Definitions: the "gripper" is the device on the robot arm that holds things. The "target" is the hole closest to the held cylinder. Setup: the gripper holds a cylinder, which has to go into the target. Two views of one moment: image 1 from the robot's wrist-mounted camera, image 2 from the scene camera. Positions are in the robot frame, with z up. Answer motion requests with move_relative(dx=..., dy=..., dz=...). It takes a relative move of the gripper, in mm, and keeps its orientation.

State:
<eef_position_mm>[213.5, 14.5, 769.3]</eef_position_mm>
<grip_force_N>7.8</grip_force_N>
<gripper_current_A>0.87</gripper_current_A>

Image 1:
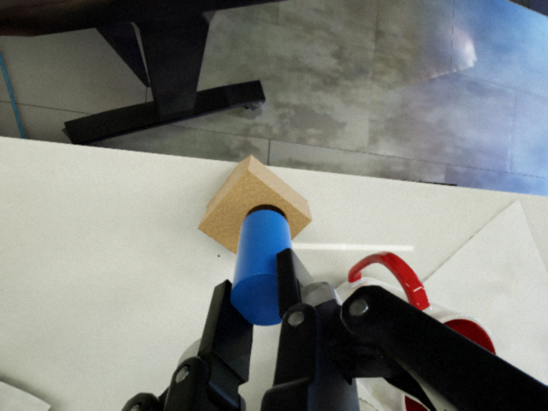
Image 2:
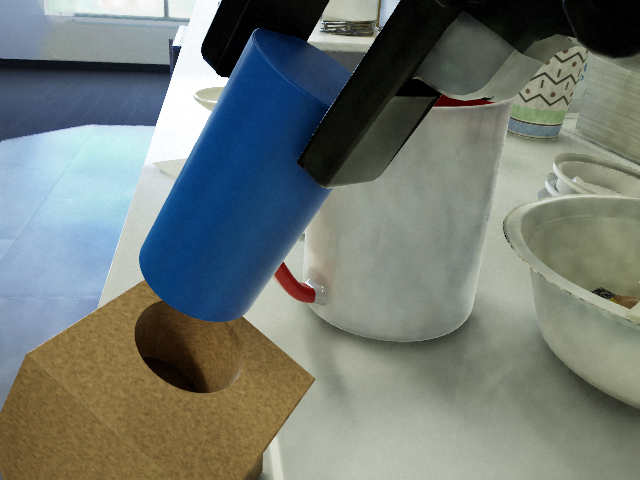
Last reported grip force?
7.8 N

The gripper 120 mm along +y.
move_relative(dx=0.0, dy=120.0, dz=0.0)
